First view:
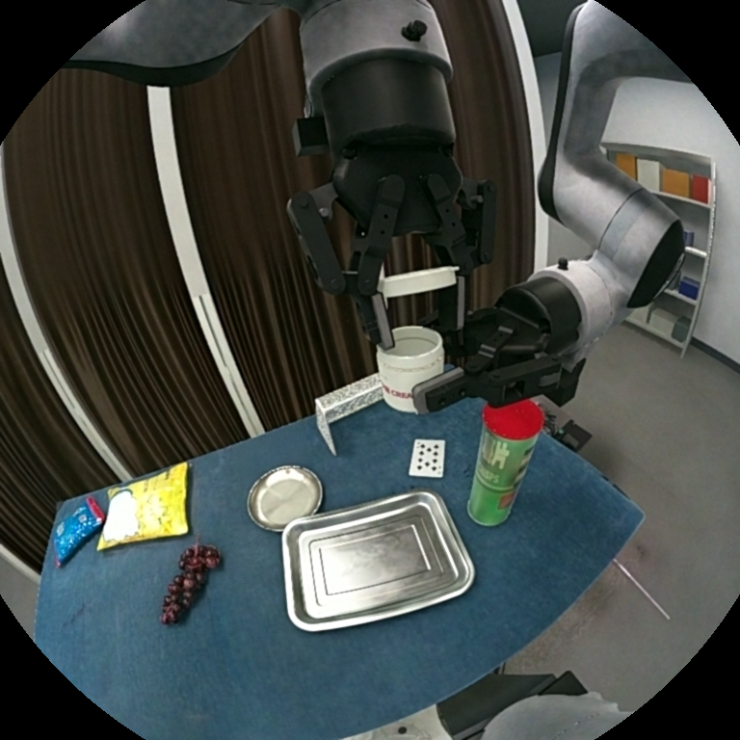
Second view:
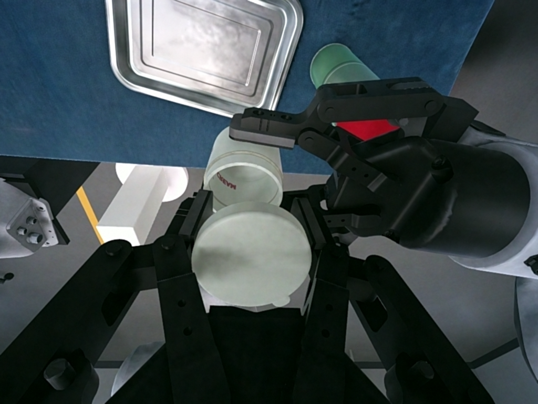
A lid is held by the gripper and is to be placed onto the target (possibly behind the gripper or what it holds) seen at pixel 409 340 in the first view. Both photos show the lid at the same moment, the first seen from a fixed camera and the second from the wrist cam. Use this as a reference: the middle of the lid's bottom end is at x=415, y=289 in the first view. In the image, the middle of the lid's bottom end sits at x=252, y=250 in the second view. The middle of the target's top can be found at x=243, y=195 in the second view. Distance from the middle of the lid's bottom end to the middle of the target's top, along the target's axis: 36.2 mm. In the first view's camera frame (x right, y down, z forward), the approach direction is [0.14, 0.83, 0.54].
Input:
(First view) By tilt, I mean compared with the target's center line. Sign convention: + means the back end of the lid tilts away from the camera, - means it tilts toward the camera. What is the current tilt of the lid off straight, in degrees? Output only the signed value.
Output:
+14
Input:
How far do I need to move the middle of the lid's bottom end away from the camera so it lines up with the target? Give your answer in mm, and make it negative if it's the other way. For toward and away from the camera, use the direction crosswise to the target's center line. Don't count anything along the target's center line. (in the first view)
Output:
-1
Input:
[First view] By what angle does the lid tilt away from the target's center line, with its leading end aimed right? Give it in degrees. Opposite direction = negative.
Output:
6
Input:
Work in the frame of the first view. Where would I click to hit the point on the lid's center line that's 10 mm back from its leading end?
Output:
x=412, y=274
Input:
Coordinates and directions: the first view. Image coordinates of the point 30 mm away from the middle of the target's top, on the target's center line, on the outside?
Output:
x=405, y=299
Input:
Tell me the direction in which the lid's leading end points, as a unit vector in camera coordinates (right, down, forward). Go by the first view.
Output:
[0.22, 0.93, 0.31]
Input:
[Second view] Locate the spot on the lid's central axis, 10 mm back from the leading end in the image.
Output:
x=252, y=264
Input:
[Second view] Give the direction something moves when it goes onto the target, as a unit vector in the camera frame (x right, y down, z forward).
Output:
[-0.02, -0.67, 0.74]
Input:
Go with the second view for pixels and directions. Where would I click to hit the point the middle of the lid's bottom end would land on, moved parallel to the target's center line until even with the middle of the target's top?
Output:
x=254, y=200
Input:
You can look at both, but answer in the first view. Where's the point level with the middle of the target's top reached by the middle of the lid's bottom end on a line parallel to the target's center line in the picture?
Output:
x=418, y=339
